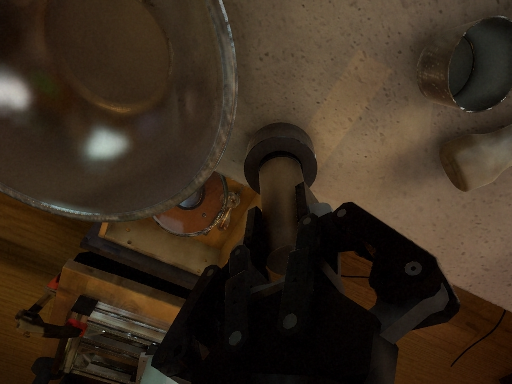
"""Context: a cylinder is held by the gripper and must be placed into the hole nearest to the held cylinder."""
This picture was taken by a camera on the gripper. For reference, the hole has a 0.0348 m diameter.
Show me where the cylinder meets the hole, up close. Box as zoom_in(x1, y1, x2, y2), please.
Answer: zoom_in(190, 130, 360, 300)
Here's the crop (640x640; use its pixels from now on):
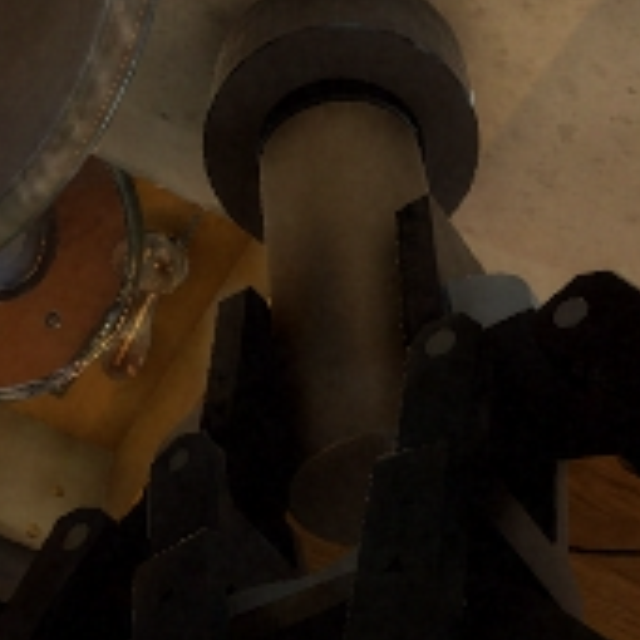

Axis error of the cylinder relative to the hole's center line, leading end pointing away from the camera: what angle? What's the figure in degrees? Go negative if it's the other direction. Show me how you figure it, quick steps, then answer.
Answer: If it were straight, the cylinder would be seen about 30° from end-on
It's seen about 41° from end-on
Its back end leans 41 - 30 = 11° further from the camera, so its leading end points nearer to the camera
Answer: -11
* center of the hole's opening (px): (340, 153)
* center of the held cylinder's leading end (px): (338, 158)
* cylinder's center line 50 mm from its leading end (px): (370, 345)
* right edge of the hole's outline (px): (425, 152)
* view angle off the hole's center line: 30 degrees
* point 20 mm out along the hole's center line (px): (340, 204)
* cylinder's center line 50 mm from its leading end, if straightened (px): (338, 307)
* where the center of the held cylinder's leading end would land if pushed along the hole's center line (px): (338, 146)
